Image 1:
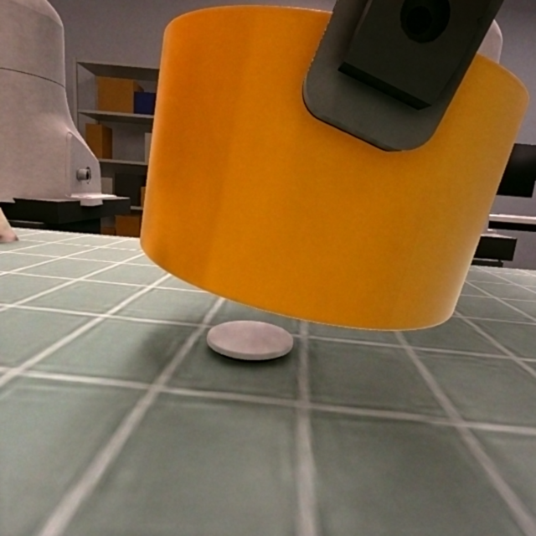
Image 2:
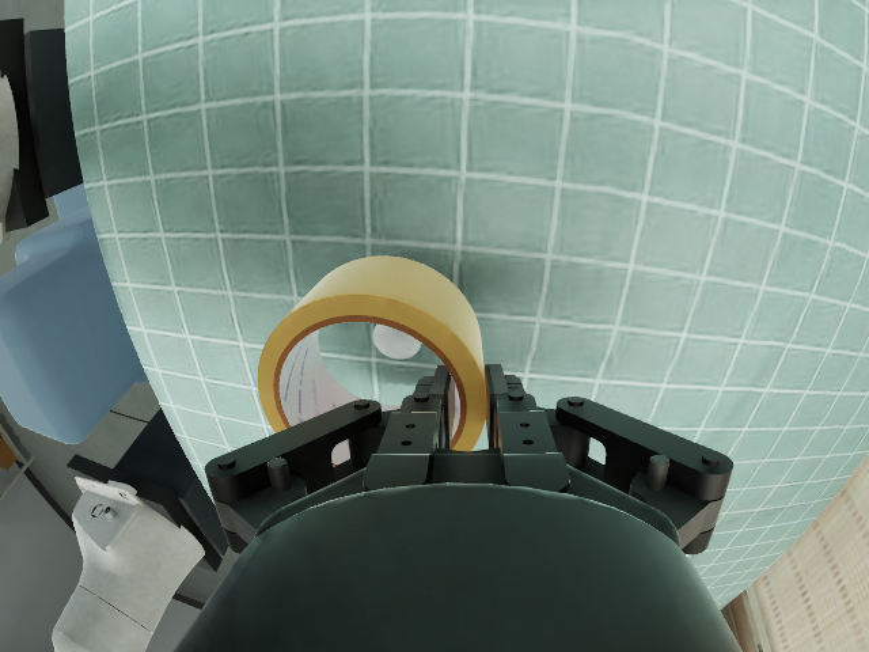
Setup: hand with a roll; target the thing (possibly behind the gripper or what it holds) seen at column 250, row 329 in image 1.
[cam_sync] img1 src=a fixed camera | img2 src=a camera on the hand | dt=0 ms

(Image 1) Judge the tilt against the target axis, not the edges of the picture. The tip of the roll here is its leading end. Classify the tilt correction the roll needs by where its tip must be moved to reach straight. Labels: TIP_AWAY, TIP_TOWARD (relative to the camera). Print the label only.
TIP_TOWARD
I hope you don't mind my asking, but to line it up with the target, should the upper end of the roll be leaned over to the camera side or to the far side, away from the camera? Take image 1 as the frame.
Far side
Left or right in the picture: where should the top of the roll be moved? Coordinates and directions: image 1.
Left
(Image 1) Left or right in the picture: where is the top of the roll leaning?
Right
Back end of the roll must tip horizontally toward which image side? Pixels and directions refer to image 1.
Left
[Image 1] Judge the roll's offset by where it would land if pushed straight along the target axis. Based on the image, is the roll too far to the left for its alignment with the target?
No
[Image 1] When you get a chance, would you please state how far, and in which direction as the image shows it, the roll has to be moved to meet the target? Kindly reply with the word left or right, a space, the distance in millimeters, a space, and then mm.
left 13 mm
